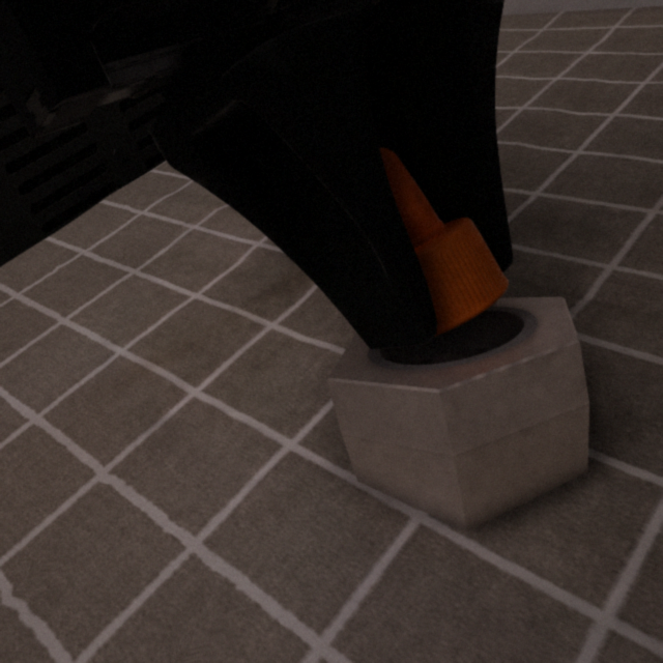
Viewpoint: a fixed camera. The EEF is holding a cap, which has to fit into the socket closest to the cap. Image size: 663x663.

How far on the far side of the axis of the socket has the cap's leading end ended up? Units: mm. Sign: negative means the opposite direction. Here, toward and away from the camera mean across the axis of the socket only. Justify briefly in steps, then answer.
Leading end at (453, 310), socket at (449, 335)
Gap along the axis ≈ 5.6 mm
Pushed straight in, it lands at (457, 330)
Its miss has a component of 3.7 px to the far side
Scale that way ≈ 1.19 px/mm
Offset = 3.7 / 1.19 = 3.1 mm
Answer: 3.1
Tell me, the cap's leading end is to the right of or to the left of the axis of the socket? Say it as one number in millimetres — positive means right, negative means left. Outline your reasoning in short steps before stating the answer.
Leading end at (453, 310), socket at (449, 335)
Gap along the axis ≈ 5.6 mm
Pushed straight in, it lands at (457, 330)
Its miss has a component of 8.3 px right
Scale that way ≈ 3.86 px/mm
Offset = 8.3 / 3.86 = 2.2 mm
Answer: 2.2
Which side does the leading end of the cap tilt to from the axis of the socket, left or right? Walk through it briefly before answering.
Leading end at (453, 310)
20 mm back along its center line: (417, 244)
If it were straight, that would be at (437, 236)
The difference has a component of 21.1 px left
At about 3.97 px/mm, that's 21.1 / 3.97 = 5.3 mm
Its back end leans asin(5.3 / 20) = 15° that way, so its leading end points right
Answer: right
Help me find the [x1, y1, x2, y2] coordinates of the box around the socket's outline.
[379, 310, 524, 364]
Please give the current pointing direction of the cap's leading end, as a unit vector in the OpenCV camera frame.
[0.50, 0.85, 0.19]
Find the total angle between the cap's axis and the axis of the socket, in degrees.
15
